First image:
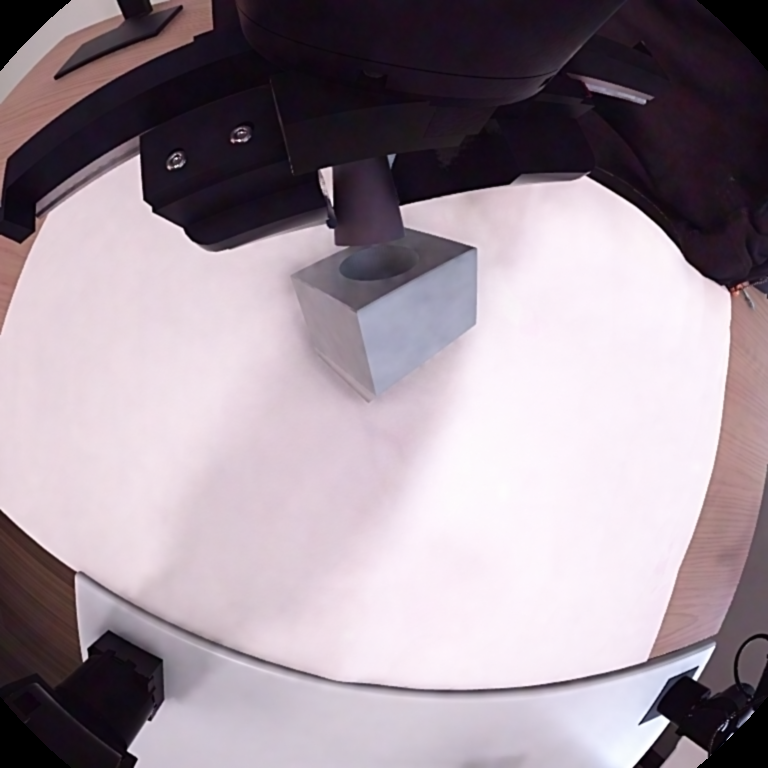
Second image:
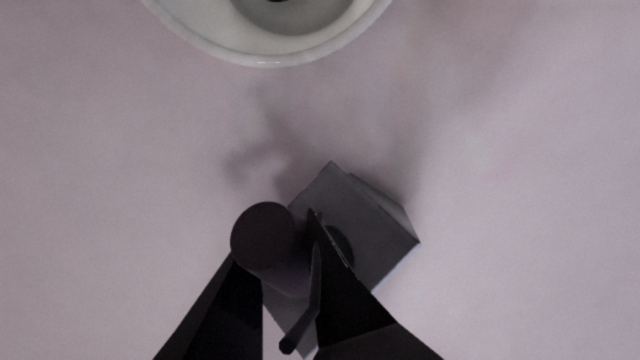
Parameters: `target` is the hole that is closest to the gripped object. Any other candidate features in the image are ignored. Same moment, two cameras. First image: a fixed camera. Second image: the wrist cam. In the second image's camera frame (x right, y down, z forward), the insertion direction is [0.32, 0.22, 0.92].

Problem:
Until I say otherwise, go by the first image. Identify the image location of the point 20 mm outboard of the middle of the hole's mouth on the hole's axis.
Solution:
(370, 217)
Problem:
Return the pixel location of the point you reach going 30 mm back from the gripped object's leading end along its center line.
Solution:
(360, 167)
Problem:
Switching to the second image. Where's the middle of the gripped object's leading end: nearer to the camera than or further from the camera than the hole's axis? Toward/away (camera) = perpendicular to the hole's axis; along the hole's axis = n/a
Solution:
Further
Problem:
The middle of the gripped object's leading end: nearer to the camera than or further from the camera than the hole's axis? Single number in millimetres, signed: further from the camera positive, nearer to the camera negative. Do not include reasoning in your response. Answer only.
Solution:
+2
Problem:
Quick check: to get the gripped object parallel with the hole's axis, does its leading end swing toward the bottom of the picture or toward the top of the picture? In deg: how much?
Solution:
Up, 12°
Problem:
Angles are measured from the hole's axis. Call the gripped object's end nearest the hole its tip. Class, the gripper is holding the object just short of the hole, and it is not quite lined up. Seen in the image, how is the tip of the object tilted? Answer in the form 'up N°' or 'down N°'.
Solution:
down 12°
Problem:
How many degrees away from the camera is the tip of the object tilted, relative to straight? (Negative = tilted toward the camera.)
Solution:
2°
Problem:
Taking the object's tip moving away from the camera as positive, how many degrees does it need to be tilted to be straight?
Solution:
-2°
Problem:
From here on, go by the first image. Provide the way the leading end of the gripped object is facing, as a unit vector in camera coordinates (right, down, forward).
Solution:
[0.11, 0.83, 0.55]
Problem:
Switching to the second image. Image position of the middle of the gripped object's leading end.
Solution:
(301, 258)
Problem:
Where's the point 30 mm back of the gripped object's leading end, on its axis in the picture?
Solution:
(267, 238)
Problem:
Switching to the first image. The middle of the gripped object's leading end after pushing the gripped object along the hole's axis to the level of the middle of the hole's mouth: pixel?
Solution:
(373, 260)
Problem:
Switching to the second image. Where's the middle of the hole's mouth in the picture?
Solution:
(314, 261)
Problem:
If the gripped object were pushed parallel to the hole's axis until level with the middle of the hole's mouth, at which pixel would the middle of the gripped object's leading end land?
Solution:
(309, 258)
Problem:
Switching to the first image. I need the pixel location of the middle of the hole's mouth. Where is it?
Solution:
(378, 261)
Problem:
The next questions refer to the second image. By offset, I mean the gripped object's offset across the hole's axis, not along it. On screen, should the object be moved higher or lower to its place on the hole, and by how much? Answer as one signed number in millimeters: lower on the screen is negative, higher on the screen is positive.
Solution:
-2 mm
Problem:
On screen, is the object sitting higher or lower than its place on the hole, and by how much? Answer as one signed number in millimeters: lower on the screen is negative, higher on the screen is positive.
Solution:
+2 mm
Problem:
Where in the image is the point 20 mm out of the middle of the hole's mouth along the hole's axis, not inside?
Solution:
(296, 262)
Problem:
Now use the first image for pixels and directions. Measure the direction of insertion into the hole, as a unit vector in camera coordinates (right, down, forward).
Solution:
[0.14, 0.69, 0.71]
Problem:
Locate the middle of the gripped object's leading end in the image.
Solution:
(370, 238)
